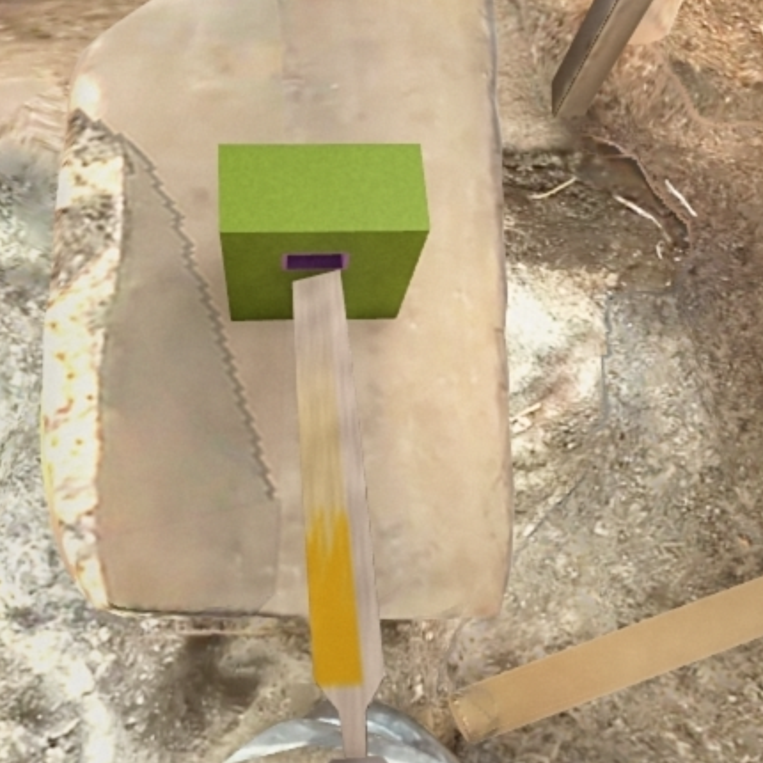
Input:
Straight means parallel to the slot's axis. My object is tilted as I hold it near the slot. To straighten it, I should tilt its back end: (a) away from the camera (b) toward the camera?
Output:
a
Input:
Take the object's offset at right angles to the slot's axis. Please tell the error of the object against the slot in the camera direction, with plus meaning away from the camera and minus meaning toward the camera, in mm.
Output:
-2.6 mm
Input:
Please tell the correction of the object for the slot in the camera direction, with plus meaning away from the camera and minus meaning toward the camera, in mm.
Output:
+2.6 mm
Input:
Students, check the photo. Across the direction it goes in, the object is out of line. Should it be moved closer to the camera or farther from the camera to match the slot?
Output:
Farther
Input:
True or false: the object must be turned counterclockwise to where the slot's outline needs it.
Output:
False
